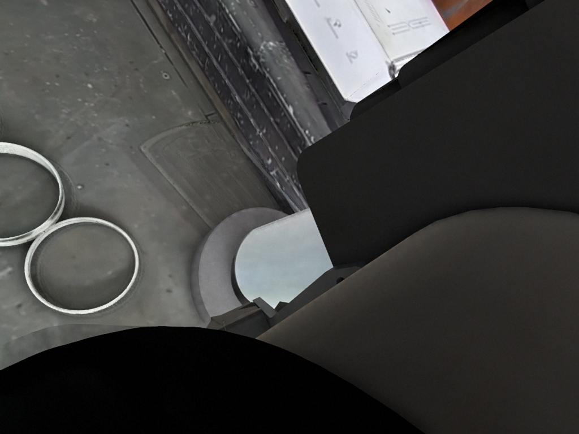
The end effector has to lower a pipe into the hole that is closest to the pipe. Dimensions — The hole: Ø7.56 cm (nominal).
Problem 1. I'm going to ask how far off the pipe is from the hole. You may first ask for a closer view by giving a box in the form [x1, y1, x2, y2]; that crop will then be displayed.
[190, 170, 380, 360]
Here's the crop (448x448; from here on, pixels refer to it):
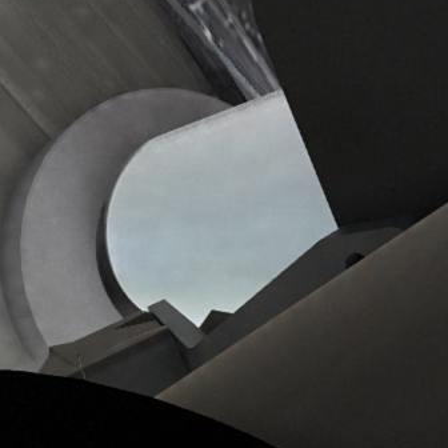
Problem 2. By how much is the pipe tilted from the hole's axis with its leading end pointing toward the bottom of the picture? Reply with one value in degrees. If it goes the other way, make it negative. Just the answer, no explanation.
-4.7
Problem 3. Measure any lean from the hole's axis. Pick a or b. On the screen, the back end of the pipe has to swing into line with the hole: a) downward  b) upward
b
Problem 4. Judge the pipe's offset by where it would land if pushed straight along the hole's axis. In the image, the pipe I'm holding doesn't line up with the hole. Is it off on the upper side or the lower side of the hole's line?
upper
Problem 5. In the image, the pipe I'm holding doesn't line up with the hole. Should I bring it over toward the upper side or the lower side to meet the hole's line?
lower
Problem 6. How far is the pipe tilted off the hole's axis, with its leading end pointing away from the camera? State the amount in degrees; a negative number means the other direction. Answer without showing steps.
-0.4
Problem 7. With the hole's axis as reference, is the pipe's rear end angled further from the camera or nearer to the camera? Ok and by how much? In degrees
Further, 0.4 deg
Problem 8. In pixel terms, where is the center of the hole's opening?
(186, 246)
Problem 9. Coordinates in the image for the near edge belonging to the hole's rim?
(98, 275)
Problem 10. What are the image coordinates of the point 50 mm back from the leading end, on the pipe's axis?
(263, 214)
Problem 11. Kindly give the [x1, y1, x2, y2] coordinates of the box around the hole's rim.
[95, 152, 267, 346]
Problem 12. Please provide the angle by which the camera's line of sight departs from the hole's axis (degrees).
27.5 deg
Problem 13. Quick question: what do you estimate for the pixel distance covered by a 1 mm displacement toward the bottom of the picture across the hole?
2.6
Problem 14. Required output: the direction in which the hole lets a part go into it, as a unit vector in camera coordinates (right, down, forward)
[-0.49, 0.27, 0.83]
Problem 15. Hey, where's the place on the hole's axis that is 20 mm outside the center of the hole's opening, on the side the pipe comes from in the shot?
(210, 238)
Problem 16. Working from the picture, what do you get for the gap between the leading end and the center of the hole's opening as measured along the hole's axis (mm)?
7.9 mm
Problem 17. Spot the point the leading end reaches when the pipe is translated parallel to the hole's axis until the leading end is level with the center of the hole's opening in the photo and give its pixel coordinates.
(182, 229)
